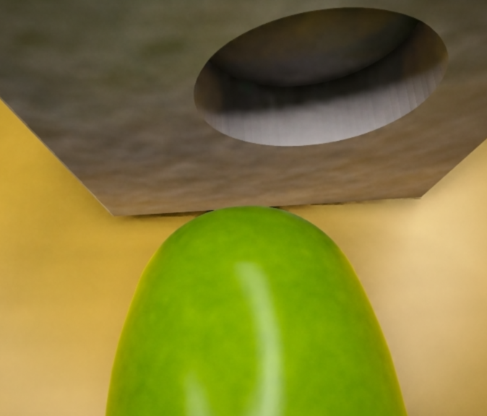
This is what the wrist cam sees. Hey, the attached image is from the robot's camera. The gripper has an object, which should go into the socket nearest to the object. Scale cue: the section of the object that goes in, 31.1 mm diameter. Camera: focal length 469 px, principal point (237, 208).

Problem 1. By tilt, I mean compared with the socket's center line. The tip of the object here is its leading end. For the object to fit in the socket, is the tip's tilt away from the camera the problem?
No

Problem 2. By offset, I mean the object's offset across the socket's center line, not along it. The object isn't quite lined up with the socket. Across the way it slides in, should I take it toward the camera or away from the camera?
toward

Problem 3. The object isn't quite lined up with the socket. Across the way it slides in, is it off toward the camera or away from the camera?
away

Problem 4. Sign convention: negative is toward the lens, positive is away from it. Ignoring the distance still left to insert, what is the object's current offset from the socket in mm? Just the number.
1.5

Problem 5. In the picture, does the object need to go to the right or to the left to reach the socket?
It needs to go to the right.
